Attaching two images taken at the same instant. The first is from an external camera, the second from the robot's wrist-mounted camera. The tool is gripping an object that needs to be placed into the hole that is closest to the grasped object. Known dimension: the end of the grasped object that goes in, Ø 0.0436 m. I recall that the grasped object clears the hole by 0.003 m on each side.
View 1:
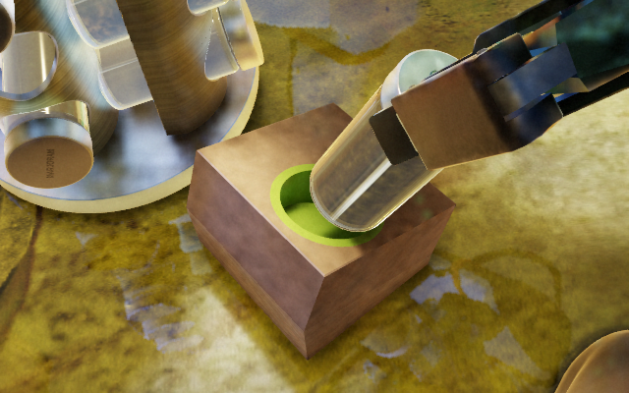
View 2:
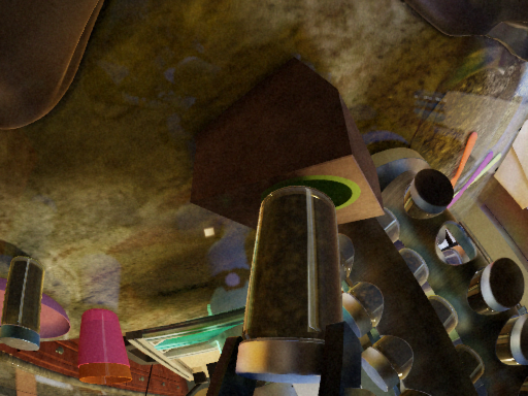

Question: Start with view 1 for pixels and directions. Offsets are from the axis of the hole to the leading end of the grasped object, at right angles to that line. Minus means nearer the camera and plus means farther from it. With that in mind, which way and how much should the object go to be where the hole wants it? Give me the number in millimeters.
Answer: -3 mm
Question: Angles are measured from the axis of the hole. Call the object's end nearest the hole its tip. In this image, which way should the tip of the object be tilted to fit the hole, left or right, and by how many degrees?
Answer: Right, 14 degrees
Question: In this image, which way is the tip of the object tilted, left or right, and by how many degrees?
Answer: Left, 14 degrees
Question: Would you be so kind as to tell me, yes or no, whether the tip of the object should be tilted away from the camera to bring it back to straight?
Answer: No
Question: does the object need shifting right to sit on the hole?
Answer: no
